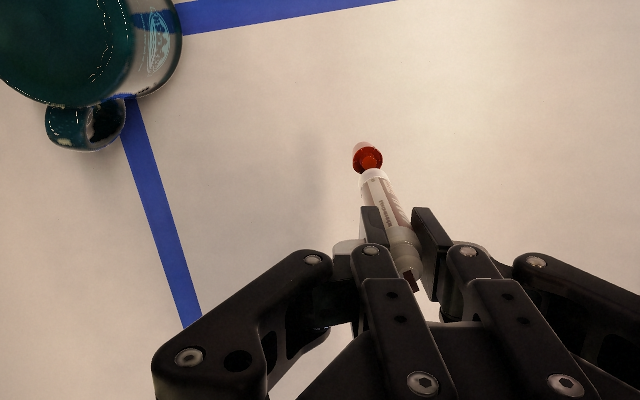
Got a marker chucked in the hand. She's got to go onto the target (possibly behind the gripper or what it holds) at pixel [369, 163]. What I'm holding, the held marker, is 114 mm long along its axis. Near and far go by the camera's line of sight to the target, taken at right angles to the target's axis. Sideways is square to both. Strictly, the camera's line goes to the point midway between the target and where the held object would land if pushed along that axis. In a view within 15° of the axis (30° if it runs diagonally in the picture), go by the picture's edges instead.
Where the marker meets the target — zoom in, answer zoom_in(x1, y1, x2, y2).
zoom_in(330, 120, 430, 220)
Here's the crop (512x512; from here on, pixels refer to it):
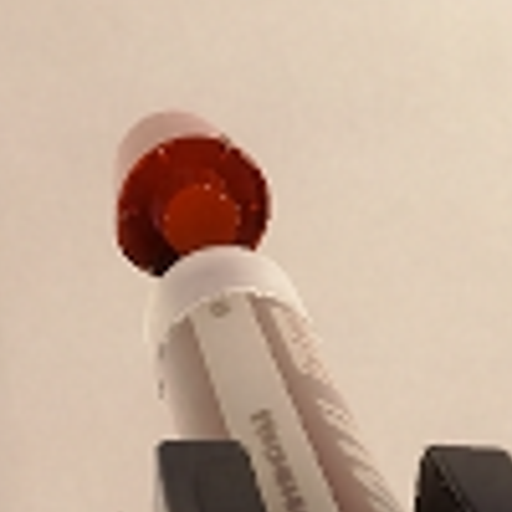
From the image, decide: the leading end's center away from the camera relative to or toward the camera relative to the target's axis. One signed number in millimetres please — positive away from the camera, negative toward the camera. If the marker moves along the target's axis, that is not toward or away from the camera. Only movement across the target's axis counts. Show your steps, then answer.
Leading end at [221, 320], target at [200, 223]
Gap along the axis ≈ 8.3 mm
Pushed straight on, it lands at [211, 298]
Its miss has a component of 73.0 px away from the camera
Scale that way ≈ 8.13 px/mm
Offset = 73.0 / 8.13 = 9.0 mm
Final answer: 9.0
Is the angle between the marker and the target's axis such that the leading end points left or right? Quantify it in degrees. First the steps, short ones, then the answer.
Leading end at [221, 320]
50 mm back along its center line: [286, 489]
If it were straight, that would be at [299, 485]
The difference has a component of 14.1 px left
At about 10.99 px/mm, that's 14.1 / 10.99 = 1.3 mm
Its tail end leans asin(1.3 / 50) = 1° that way, so its leading end points right
Final answer: 1° right
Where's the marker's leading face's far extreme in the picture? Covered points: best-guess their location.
[254, 385]
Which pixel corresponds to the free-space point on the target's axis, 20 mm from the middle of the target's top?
[225, 271]
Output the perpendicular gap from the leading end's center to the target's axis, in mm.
9.4
